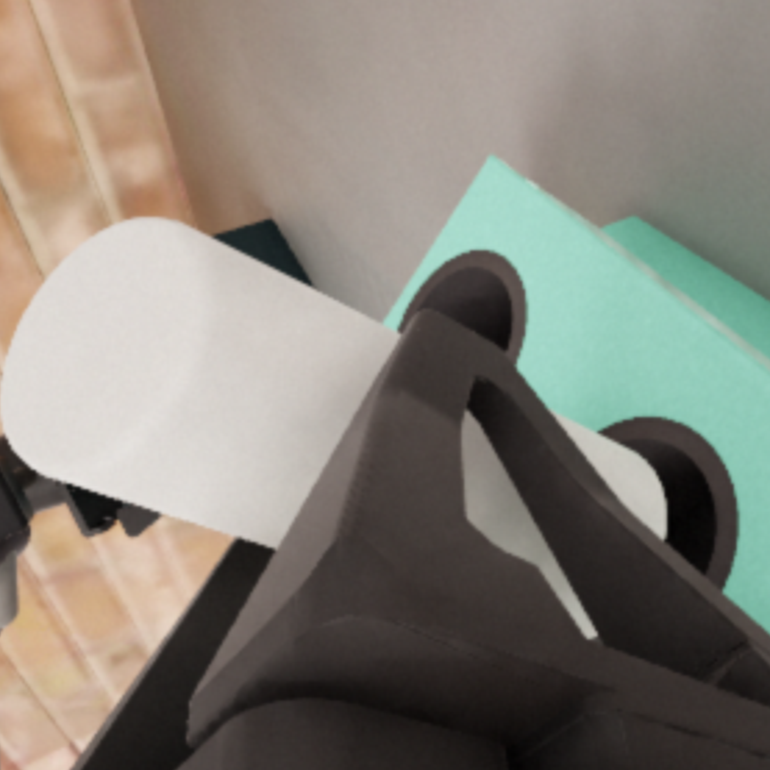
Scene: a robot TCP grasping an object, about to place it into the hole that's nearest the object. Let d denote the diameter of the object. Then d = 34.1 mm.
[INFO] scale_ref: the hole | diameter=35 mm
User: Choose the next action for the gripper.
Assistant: Tilt the object's back end 5° down in the image and 11° toward the camera, pivoting on its leading end. Shift the object 3 mm up in the image. Then push it straight in.
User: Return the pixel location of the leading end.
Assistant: (593, 544)
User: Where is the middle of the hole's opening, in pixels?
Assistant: (628, 533)
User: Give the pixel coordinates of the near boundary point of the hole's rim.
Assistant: (711, 557)
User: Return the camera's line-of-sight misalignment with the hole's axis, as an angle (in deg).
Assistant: 36
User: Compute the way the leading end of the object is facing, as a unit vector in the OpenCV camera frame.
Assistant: [0.76, 0.33, 0.57]
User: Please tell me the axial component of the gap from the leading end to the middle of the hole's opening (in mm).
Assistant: 9
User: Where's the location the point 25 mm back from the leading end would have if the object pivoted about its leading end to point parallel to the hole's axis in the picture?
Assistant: (494, 516)
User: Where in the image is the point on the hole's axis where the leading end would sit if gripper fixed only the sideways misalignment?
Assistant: (598, 524)
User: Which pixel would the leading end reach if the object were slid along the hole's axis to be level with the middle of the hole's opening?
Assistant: (624, 552)
